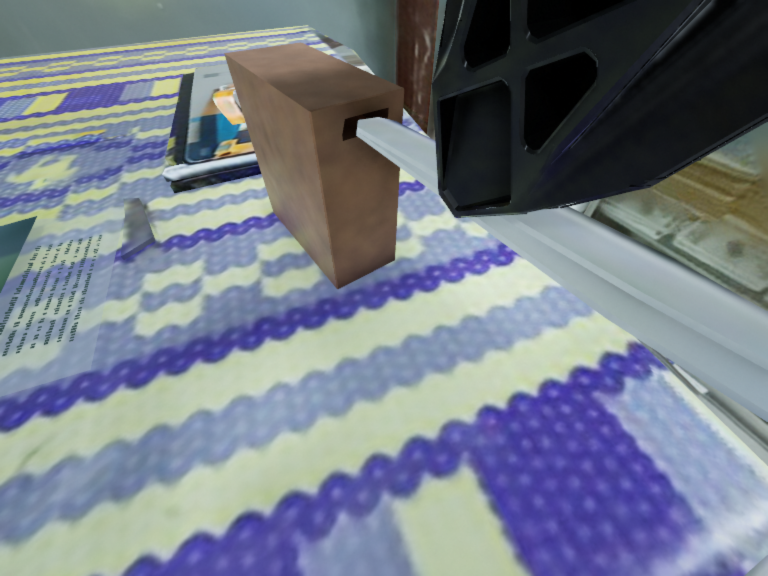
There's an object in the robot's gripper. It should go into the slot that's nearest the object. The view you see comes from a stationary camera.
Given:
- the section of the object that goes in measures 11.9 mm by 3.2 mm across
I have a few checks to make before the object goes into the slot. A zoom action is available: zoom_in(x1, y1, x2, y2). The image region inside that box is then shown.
zoom_in(300, 50, 470, 220)
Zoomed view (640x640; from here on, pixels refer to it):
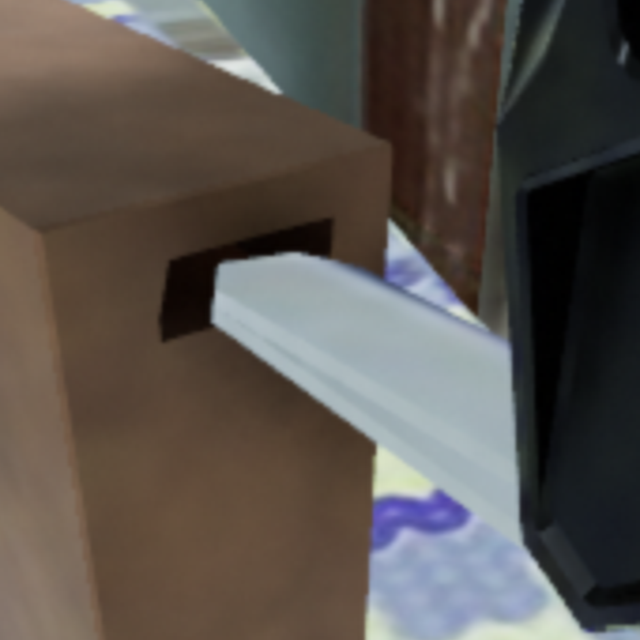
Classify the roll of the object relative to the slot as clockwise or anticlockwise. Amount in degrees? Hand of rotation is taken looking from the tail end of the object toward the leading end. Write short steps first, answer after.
Across its leading end, its midline runs from [254, 290] to [256, 257]
Matched to the slot, that would run from [255, 289] to [254, 257]
So it's rolled about 5° clockwise
Final answer: clockwise, 5°
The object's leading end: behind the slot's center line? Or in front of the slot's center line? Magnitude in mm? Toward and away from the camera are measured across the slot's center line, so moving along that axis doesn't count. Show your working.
Leading end at [255, 273], slot at [248, 278]
Gap along the axis ≈ 0.2 mm
Pushed straight in, it lands at [253, 272]
Its miss has a component of 1.8 px away from the viewer
Scale that way ≈ 12.73 px/mm
Offset = 1.8 / 12.73 = 0.1 mm
Final answer: behind, 0.1 mm
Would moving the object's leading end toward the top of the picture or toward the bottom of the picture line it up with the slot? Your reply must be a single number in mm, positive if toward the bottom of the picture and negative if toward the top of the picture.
0.5
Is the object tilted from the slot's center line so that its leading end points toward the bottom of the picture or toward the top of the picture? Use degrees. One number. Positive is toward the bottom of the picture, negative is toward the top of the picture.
0
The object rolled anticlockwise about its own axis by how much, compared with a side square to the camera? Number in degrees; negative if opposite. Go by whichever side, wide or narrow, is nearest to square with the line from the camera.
30
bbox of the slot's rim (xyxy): [159, 217, 333, 342]
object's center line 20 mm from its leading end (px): [460, 398]
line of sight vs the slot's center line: 39°
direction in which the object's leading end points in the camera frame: [-0.59, -0.62, 0.52]
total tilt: 0°
